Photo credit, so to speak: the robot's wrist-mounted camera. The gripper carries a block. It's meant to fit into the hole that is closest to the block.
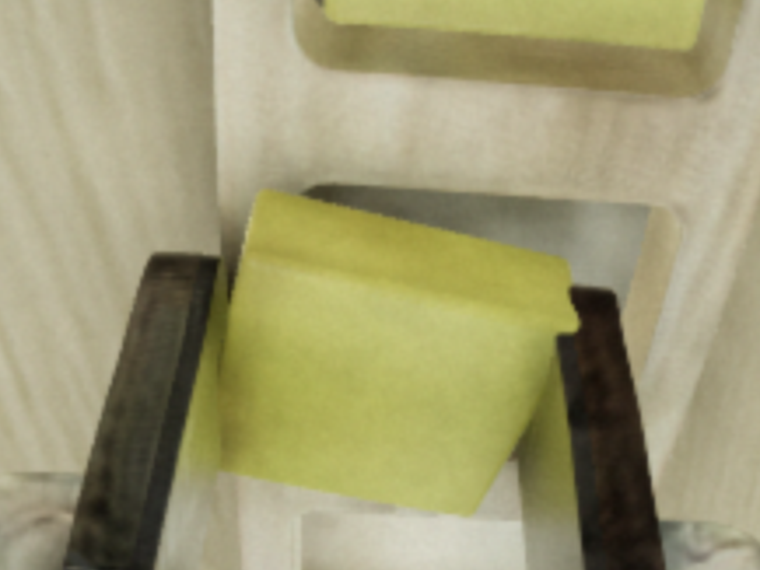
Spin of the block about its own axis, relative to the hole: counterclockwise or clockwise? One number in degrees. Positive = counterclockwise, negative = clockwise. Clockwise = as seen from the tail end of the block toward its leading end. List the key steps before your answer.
Across its leading end, its midline runs from (230, 299) to (517, 360)
Matched to the hole, that would run from (228, 320) to (525, 340)
So it's rolled about 12° clockwise
Answer: -12
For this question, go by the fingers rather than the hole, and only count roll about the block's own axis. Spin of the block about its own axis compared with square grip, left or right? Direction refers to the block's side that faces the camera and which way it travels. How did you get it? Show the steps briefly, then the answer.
Across its leading end, its midline runs from (230, 299) to (517, 360)
Square in the fingers, that would run from (228, 320) to (525, 340)
So it's rolled about 12° right
Answer: right
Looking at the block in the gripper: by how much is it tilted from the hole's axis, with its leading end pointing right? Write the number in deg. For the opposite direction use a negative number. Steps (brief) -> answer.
Leading end at (377, 331)
10 mm back along its center line: (373, 402)
If it were straight, that would be at (374, 399)
The difference has a component of 0.4 px left
At about 10.25 px/mm, that's 0.4 / 10.25 = 0.0 mm
Its tail end leans asin(0.0 / 10) = 0° that way
Answer: 0
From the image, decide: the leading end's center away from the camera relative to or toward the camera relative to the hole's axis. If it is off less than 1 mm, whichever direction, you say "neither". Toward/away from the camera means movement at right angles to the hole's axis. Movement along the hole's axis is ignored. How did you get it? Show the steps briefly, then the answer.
Leading end at (377, 331), hole at (473, 343)
Gap along the axis ≈ 1.0 mm
Pushed straight in, it lands at (377, 325)
Its miss has a component of 19.0 px toward the camera
Scale that way ≈ 6.93 px/mm
Offset = 19.0 / 6.93 = 2.7 mm
Answer: toward
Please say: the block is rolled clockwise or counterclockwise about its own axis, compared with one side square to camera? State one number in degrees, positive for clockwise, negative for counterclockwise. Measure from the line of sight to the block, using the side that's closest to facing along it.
+13
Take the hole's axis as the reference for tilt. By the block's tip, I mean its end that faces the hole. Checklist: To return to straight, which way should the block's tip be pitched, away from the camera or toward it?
The tip should be pitched 3° away from the camera.
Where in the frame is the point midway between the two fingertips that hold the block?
(380, 322)
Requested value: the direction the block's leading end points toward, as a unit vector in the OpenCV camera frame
[0.02, -0.59, 0.81]
